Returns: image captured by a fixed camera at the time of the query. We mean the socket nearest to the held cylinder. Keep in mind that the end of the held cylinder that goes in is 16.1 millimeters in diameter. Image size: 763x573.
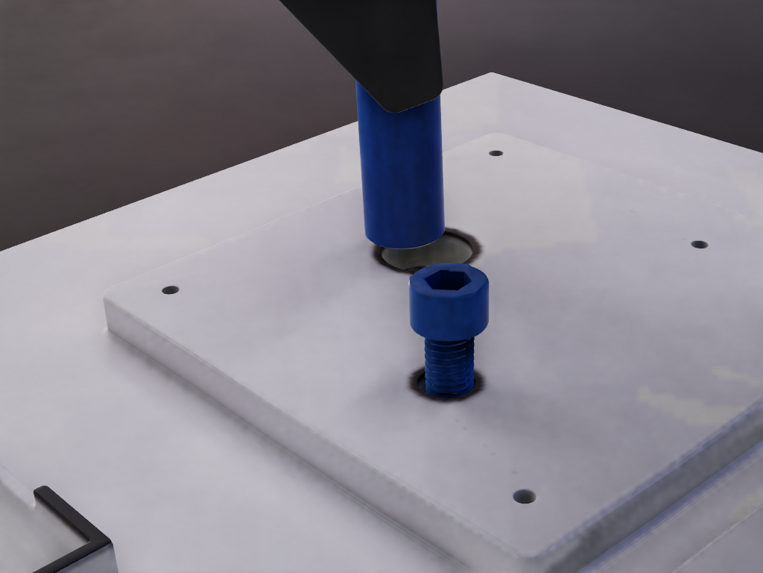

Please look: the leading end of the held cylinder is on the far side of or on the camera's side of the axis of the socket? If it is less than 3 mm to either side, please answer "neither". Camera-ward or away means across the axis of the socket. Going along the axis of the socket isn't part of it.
neither
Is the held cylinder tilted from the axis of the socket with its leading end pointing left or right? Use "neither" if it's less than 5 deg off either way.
neither
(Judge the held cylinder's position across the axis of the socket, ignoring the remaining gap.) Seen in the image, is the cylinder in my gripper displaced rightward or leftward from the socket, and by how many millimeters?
Leftward, 4.2 mm
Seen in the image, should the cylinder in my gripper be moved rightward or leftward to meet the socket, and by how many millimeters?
Rightward, 4.2 mm
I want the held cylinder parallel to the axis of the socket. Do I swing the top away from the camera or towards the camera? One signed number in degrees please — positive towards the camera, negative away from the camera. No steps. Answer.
0
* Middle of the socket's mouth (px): (426, 249)
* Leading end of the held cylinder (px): (405, 232)
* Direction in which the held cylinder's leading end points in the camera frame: [0.05, 0.88, 0.47]
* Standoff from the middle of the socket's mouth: 3.3 mm
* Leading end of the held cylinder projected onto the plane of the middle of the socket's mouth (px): (405, 248)
